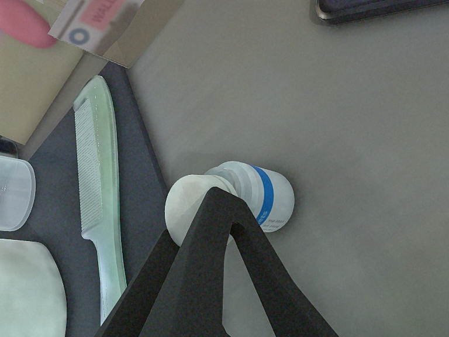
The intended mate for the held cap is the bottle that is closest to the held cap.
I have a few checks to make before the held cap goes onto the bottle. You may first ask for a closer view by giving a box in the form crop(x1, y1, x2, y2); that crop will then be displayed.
crop(130, 110, 310, 290)
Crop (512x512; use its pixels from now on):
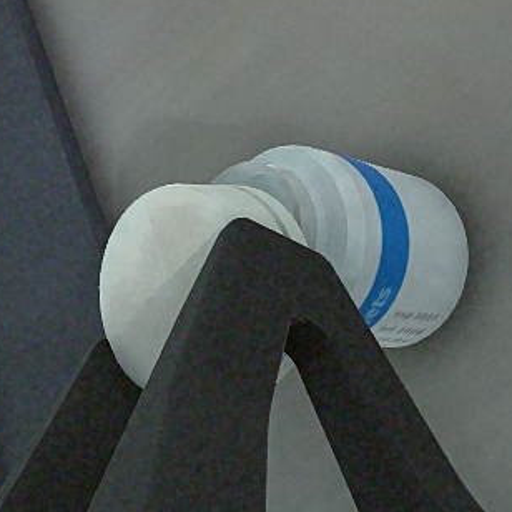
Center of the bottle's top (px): [243, 234]
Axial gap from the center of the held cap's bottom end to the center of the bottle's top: 9.2 mm
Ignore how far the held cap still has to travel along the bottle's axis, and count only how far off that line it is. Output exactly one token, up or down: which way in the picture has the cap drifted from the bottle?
down
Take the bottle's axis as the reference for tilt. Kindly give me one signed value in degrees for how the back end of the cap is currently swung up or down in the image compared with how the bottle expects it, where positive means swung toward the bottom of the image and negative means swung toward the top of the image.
+6°
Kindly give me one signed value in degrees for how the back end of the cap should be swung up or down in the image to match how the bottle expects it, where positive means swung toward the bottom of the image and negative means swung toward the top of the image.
-6°
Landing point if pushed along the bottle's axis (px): [278, 295]
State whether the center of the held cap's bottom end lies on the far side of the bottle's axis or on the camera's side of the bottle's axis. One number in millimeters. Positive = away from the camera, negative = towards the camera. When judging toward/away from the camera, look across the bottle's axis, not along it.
-8.2
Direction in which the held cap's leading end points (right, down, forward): [0.65, 0.06, 0.76]
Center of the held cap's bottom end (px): [233, 289]
